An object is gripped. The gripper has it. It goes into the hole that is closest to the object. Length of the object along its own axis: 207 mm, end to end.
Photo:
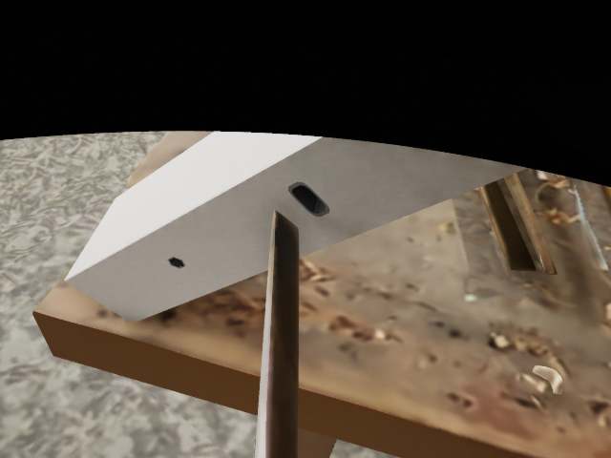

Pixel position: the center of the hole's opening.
[309, 199]
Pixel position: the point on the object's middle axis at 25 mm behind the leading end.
[282, 303]
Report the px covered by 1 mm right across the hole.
3.8
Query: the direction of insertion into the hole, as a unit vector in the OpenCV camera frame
[0.19, -0.73, 0.65]
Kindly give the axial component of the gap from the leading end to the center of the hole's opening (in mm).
8
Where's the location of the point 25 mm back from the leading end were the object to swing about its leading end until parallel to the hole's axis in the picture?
[261, 301]
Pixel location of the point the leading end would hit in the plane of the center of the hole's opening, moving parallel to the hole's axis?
[293, 197]
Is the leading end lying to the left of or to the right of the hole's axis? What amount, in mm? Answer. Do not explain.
4 mm left
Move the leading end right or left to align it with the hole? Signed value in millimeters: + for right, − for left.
4
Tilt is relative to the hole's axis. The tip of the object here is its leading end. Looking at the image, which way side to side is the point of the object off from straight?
Left
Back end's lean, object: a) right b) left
a
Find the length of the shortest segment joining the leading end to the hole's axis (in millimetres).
4
